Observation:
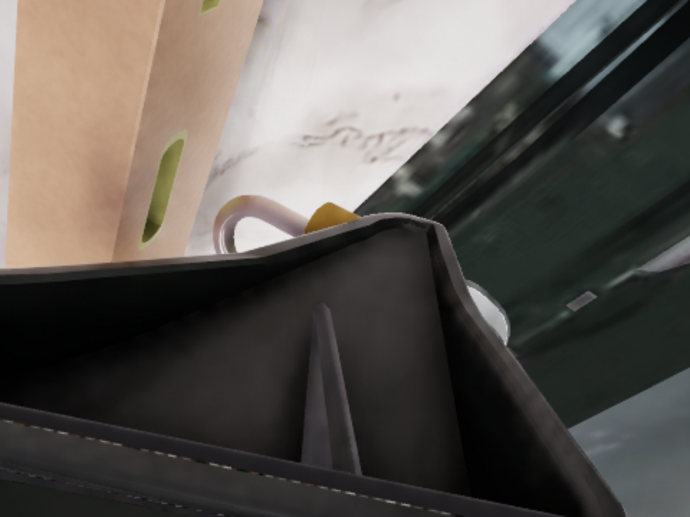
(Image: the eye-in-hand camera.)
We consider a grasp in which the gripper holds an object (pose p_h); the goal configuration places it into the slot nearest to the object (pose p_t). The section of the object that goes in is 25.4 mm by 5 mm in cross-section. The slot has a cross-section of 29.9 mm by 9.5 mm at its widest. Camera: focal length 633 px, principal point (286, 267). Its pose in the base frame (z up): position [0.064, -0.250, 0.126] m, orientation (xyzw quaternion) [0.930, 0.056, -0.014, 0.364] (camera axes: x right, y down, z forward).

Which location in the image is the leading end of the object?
(215, 223)
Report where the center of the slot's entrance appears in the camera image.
(162, 193)
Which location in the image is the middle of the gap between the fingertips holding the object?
(336, 294)
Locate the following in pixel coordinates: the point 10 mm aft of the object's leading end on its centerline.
(250, 243)
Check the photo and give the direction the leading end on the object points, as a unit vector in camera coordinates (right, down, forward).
[-0.82, -0.46, 0.33]
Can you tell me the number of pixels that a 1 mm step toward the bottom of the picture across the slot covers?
4.3
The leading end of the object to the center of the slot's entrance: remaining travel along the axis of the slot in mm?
14.6 mm
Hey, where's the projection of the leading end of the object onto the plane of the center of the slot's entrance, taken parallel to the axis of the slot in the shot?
(162, 192)
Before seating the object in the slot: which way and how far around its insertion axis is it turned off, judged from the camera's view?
clockwise 3°
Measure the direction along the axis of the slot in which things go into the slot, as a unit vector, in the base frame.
[-0.91, 0.22, -0.36]
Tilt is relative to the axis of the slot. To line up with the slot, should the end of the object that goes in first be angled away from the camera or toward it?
toward
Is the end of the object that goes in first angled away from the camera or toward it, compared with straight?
away
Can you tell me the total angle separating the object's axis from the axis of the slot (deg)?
14°
